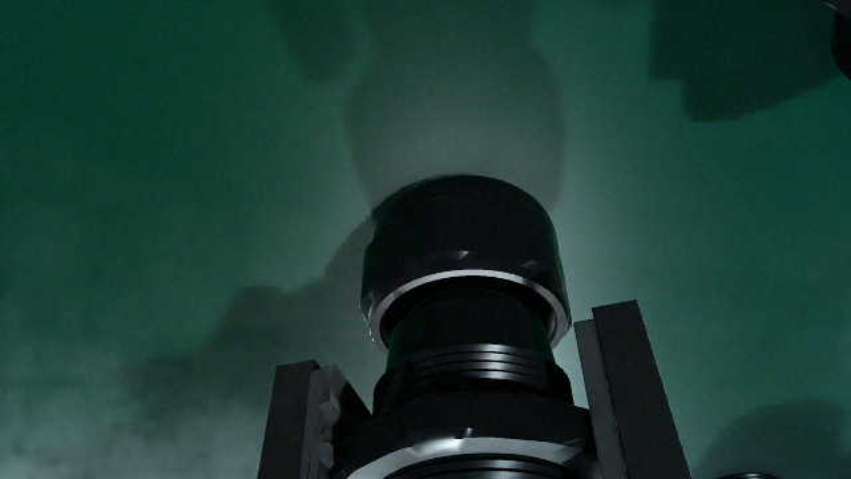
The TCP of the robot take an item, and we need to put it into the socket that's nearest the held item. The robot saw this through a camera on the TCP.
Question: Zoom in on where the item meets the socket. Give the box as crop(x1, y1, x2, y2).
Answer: crop(220, 69, 630, 479)
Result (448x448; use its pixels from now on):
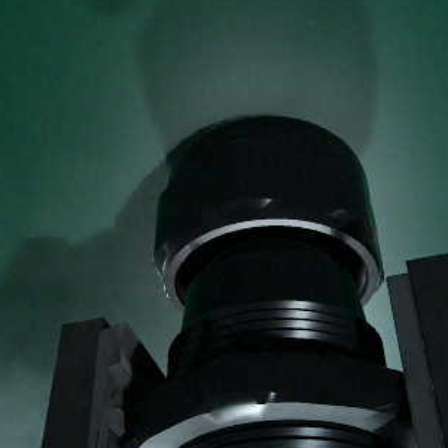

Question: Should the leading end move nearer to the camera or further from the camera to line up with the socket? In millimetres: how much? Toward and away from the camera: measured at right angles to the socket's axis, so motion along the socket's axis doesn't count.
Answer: 8.5 mm further

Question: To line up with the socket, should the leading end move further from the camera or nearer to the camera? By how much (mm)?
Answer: 8.5 mm further

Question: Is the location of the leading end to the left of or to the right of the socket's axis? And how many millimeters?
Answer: 0.1 mm left

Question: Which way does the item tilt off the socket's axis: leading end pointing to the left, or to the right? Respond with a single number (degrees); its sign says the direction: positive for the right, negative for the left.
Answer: -1
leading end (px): (269, 275)
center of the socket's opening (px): (271, 285)
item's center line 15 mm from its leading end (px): (275, 358)
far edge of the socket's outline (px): (273, 333)
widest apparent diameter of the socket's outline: 189 px
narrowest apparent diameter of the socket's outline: 106 px
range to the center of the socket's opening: 13.4 cm
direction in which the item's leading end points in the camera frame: [-0.01, -0.75, 0.66]
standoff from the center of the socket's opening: 3.7 mm
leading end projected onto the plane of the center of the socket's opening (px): (269, 257)
